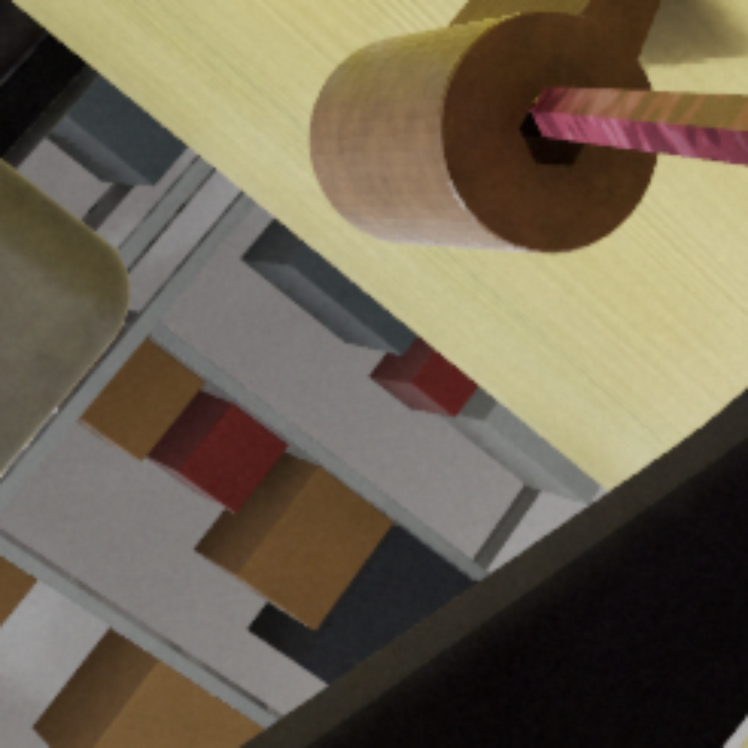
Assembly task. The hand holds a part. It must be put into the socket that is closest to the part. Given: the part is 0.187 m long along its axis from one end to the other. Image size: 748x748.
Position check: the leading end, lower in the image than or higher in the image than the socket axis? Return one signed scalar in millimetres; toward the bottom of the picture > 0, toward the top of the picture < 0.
-2

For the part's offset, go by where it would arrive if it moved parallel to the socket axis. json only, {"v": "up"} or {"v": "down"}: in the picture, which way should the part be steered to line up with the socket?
{"v": "down"}

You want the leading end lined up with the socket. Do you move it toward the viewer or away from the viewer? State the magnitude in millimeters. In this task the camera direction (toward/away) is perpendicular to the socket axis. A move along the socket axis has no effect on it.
1 mm away

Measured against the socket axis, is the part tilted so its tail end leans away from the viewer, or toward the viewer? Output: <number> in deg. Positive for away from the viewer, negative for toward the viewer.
-12

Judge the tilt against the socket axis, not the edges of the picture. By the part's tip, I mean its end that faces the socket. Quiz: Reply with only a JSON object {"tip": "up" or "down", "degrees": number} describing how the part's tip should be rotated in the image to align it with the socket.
{"tip": "down", "degrees": 3}

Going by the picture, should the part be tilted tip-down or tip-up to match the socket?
tip-down
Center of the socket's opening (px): [555, 131]
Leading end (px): [558, 112]
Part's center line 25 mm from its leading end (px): [615, 117]
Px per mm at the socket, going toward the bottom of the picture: 7.9
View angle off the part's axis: 15 deg
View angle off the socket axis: 26 deg
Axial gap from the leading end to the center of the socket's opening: 3 mm
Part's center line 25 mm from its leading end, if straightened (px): [656, 104]
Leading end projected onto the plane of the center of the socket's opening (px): [548, 113]
